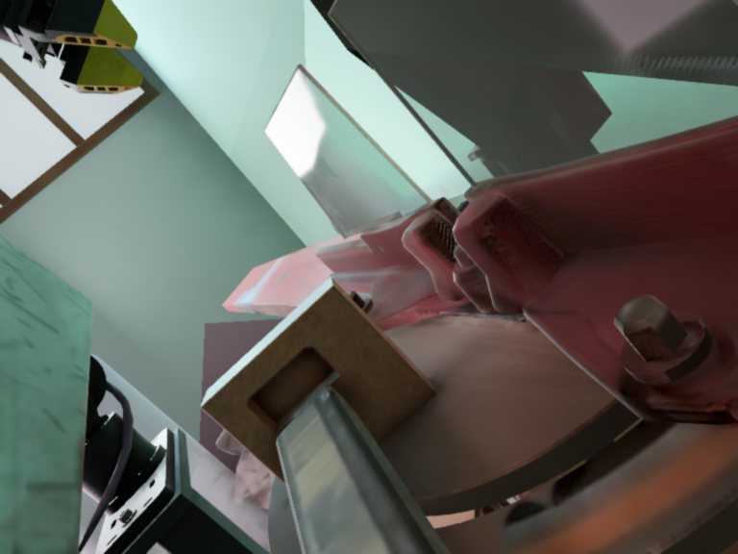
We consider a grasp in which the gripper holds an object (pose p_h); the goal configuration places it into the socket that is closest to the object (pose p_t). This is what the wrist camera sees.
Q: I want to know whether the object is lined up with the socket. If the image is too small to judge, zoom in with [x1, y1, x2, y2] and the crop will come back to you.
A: [180, 254, 480, 554]
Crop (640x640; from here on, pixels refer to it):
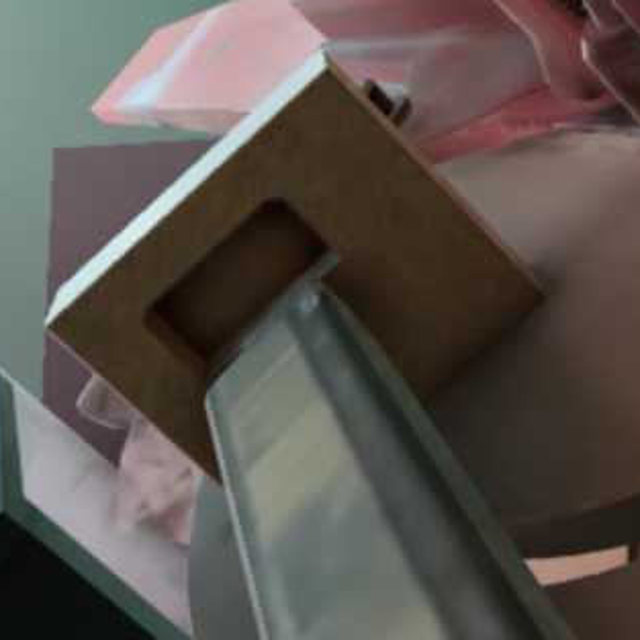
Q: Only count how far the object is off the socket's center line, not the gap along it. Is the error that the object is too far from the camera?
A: Yes
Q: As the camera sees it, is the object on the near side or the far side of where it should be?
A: the far side
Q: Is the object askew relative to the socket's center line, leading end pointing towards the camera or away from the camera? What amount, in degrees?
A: 6 degrees away
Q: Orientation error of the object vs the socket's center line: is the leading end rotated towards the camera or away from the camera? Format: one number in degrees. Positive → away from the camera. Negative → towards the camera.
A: 6
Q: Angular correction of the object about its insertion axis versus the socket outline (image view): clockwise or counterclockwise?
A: clockwise
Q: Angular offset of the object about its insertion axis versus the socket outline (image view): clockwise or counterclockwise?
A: counterclockwise
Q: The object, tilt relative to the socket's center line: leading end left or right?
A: left
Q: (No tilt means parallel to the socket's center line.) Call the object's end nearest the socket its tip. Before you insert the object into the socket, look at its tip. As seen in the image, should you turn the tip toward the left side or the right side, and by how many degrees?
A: The right side, 12 degrees
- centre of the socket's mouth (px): (239, 288)
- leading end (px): (282, 359)
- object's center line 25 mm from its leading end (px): (310, 401)
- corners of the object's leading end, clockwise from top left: (312, 272), (363, 318), (252, 446), (197, 401)
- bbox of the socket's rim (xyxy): [133, 190, 342, 384]
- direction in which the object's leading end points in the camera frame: [-0.32, -0.08, 0.94]
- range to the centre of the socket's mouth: 26.0 cm
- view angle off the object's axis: 23 degrees
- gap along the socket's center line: 4 mm
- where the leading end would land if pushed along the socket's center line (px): (281, 350)
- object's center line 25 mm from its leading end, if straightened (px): (285, 416)
